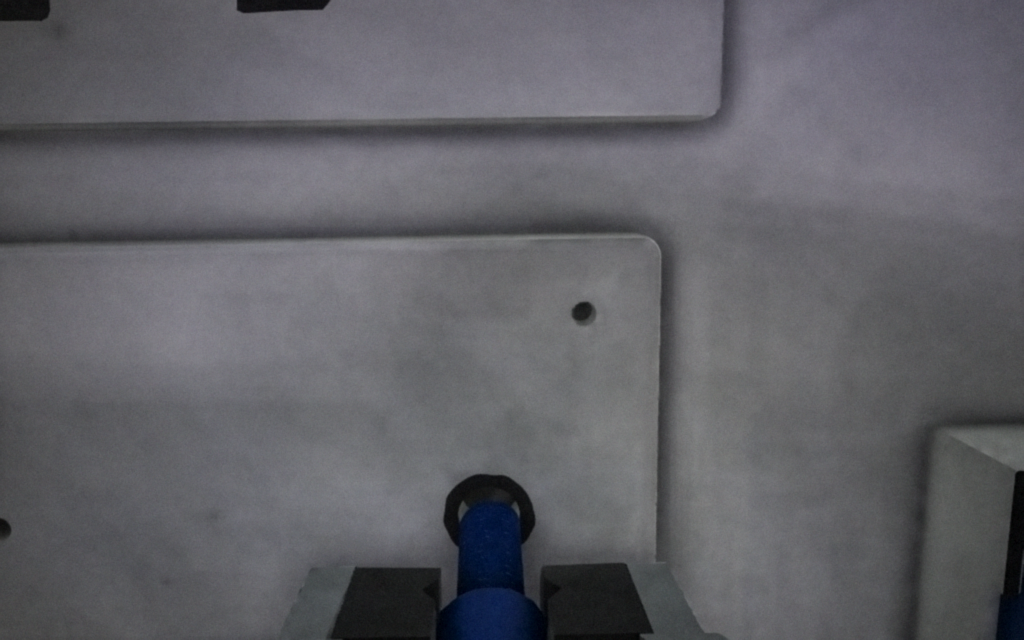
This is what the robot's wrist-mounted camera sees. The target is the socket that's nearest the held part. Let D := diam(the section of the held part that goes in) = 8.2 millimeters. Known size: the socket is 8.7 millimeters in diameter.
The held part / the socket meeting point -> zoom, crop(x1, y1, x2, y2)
crop(360, 360, 640, 640)
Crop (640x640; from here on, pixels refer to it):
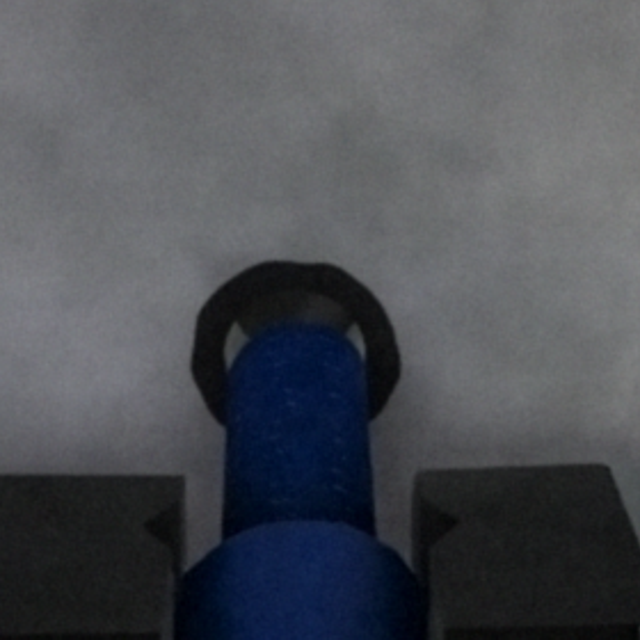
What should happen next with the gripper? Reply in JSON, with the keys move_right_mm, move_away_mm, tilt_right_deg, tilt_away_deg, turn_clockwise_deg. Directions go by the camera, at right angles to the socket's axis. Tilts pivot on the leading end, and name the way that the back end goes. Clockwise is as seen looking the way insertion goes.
{"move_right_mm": -0.2, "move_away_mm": 0.5, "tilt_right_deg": -1, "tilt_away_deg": -11, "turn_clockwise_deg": 0}
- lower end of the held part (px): [297, 373]
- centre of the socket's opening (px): [294, 356]
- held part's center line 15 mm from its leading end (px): [299, 549]
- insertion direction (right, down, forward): [-0.02, -0.17, 0.99]
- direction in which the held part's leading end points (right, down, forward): [-0.04, -0.36, 0.93]
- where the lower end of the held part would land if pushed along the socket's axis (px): [297, 349]
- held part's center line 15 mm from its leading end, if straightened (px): [295, 499]
